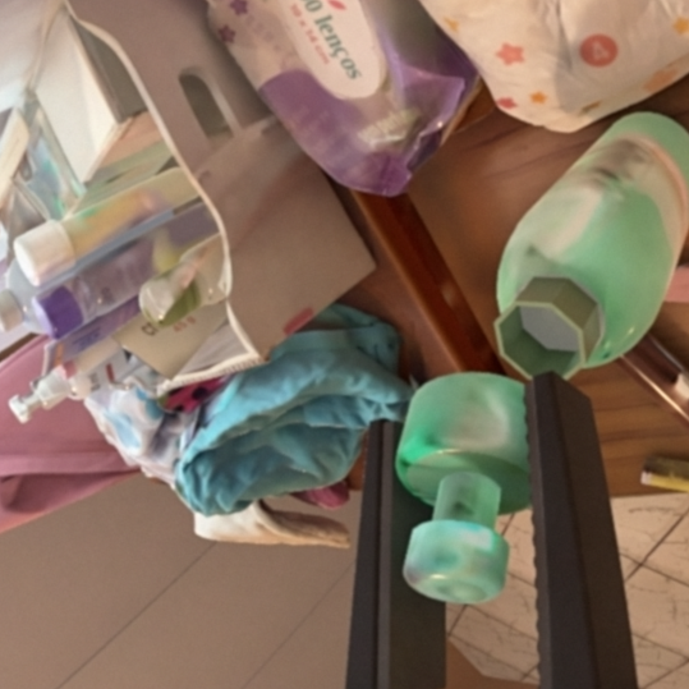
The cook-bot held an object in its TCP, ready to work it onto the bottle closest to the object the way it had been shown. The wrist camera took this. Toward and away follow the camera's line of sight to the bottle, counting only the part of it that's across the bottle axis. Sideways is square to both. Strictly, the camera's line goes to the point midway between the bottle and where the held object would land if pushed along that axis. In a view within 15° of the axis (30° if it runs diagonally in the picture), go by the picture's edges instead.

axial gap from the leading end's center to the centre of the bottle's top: 35 mm
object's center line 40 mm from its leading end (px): [453, 581]
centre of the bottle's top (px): [538, 343]
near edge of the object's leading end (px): [512, 377]

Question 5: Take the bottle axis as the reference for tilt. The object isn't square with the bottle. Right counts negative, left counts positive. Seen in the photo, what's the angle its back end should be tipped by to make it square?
21°

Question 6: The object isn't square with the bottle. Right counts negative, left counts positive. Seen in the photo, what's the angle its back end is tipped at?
-21°
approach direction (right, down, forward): [0.52, -0.43, 0.74]
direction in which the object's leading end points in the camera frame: [0.20, -0.62, 0.76]
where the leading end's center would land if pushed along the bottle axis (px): [540, 336]

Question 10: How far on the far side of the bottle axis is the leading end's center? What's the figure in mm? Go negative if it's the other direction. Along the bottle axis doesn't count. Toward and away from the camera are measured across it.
-2

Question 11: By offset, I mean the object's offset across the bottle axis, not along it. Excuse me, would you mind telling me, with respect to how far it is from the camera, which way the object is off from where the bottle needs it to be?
Too near the camera
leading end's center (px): [482, 418]
